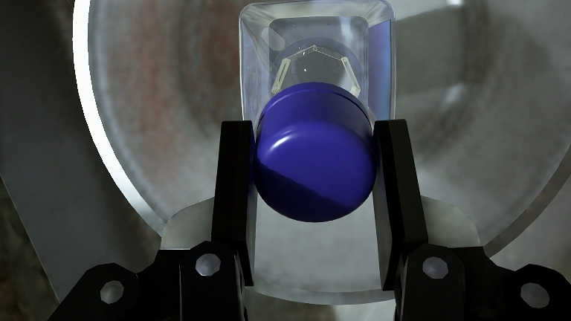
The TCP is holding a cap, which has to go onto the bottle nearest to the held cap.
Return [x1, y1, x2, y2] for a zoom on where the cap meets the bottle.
[190, 0, 430, 240]
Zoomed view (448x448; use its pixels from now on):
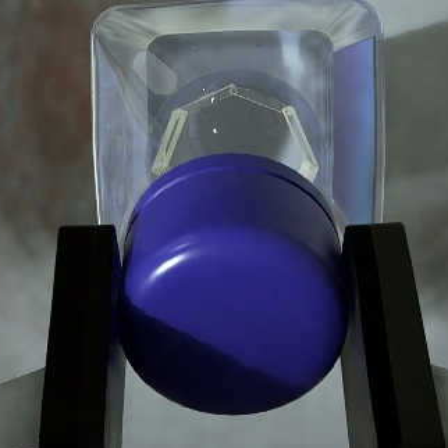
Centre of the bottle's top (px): (234, 169)
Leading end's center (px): (231, 249)
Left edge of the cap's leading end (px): (125, 249)
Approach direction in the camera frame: [0.07, -0.21, 0.98]

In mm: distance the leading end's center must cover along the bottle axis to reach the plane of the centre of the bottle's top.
Hard to tell from nearly end-on: about 8 to 25 mm. A side view would settle it.
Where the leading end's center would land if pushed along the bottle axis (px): (232, 238)

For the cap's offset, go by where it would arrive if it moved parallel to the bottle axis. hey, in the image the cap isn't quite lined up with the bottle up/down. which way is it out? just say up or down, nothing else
down

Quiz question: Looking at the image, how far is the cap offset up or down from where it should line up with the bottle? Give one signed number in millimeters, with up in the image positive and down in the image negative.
-11 mm

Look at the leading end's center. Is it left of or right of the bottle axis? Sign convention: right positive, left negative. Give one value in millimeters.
0

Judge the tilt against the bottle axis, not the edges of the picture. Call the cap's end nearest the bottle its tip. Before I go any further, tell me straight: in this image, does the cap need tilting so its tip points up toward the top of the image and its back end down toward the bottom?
No

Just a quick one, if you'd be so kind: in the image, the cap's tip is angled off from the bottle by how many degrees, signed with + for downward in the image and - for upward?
-22.6°
